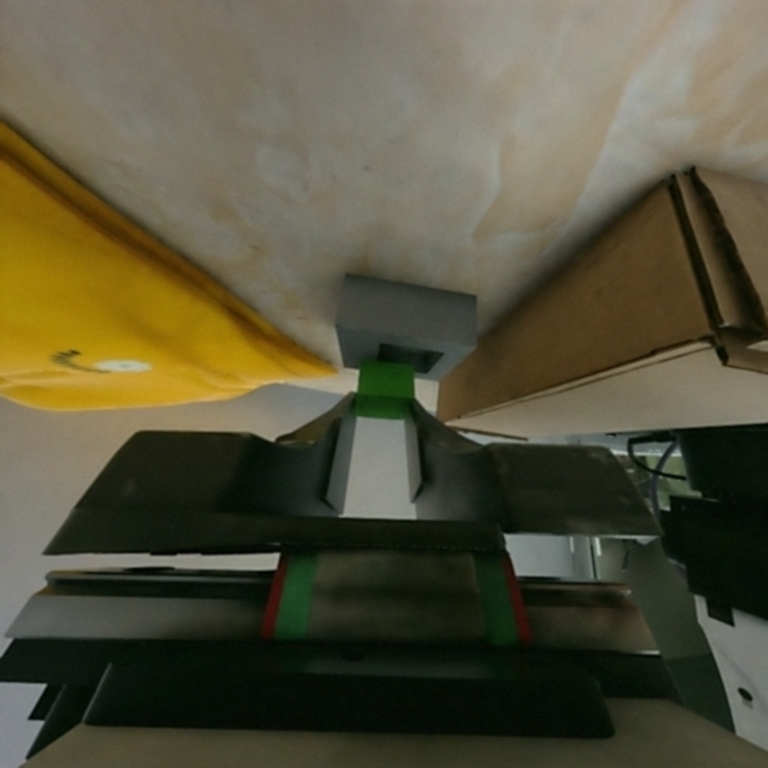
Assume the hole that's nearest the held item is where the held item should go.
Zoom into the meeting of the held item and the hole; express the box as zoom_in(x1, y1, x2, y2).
zoom_in(310, 280, 500, 470)
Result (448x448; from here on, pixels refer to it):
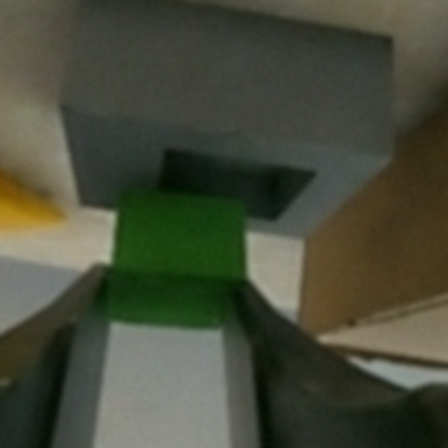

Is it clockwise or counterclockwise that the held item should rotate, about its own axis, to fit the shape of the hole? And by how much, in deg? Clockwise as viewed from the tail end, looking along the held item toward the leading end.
Counterclockwise, 2°

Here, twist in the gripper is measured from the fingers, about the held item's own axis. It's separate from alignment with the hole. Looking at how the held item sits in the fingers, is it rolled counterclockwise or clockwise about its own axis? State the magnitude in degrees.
Clockwise, 9°

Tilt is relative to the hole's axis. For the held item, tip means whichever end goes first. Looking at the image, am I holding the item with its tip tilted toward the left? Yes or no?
Yes

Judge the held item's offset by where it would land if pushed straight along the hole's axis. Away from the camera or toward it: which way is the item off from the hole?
away

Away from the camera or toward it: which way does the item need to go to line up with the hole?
toward

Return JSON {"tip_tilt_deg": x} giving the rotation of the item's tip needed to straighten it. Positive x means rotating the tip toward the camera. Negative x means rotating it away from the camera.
{"tip_tilt_deg": 14}

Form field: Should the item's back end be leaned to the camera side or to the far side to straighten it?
The back end should be leaned 14° to the far side.

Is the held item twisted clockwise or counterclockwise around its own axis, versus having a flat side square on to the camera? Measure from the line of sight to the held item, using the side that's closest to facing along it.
Clockwise

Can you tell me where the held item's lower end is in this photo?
(173, 228)

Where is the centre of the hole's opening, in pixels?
(227, 189)

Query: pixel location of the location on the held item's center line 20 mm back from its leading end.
(171, 294)

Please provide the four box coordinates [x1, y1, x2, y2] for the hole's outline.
[154, 147, 319, 222]

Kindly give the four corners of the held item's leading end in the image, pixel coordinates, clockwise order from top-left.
(118, 186), (245, 201), (216, 261), (111, 251)

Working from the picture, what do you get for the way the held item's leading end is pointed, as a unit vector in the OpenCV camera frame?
[0.02, -0.86, 0.52]

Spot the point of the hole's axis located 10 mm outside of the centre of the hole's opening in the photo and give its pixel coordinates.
(223, 228)

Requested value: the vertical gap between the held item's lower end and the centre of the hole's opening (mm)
5.9 mm

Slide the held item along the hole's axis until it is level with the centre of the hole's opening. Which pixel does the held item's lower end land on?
(175, 208)

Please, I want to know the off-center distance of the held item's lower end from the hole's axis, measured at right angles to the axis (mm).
20.8 mm

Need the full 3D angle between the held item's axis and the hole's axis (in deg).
15°
